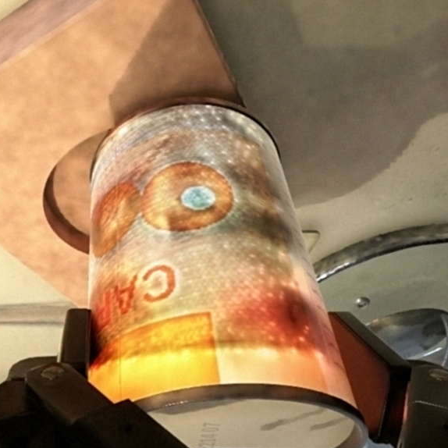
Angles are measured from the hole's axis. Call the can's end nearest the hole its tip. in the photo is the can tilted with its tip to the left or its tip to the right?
right

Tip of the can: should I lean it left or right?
Left.

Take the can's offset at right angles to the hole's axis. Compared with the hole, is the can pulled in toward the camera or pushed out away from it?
Pulled in

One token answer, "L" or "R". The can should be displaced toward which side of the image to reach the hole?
L

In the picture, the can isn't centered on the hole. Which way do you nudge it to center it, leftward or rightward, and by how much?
Leftward, 20.7 mm

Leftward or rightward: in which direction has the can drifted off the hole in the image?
Rightward
